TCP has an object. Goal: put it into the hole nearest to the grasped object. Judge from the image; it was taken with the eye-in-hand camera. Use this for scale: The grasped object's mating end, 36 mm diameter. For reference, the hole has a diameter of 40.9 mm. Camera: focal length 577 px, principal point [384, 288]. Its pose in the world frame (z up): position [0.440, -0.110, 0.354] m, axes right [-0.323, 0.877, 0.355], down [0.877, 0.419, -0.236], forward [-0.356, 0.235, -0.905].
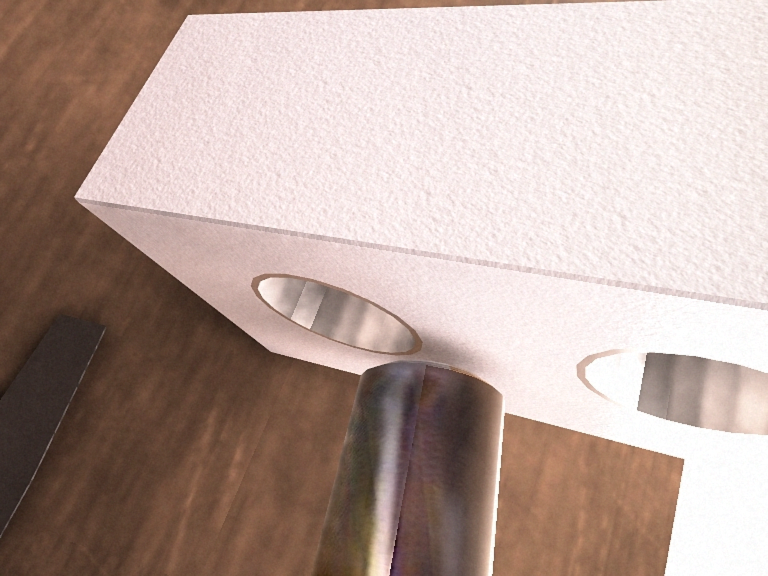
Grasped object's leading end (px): [433, 380]
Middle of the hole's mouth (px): [336, 318]
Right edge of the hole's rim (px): [414, 346]
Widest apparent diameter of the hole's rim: 167 px
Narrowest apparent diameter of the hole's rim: 47 px
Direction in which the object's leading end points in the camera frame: [0.19, -0.87, 0.46]
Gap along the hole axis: 6 mm
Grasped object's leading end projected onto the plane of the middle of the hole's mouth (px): [440, 356]

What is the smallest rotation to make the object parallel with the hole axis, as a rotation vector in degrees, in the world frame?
[0, 8, -5]

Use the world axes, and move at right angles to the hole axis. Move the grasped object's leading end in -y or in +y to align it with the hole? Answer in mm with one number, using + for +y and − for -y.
-27

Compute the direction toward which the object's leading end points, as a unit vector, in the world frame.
[-0.99, -0.09, -0.15]

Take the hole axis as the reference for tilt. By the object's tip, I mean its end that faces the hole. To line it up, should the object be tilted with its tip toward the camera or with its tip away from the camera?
Tilt it 7° with its tip toward the camera.

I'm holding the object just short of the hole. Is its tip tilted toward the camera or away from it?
Away from the camera.

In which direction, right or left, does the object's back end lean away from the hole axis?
Right

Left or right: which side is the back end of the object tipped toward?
Right
